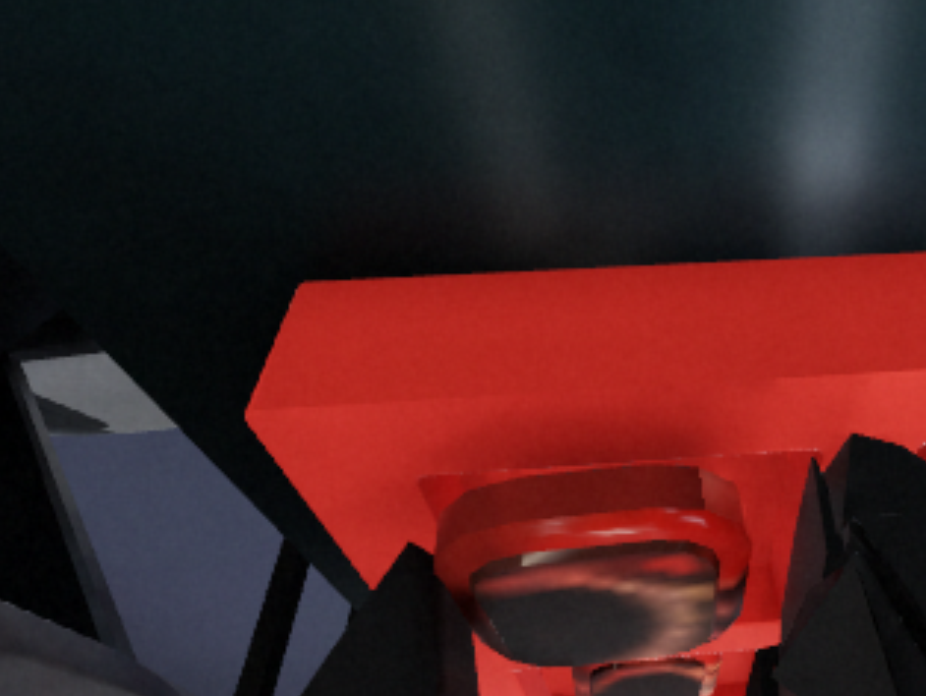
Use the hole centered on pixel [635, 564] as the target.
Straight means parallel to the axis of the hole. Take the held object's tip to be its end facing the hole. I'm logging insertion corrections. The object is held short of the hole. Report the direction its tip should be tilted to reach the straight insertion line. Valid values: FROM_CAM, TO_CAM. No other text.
FROM_CAM

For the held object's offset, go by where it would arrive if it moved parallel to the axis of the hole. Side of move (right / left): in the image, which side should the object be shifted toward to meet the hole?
Right

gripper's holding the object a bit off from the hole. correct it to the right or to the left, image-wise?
to the right

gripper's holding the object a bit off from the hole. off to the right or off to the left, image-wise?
to the left

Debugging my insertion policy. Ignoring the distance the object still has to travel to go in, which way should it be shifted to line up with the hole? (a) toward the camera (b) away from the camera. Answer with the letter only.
b

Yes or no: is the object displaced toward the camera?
Yes

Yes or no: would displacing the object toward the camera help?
No
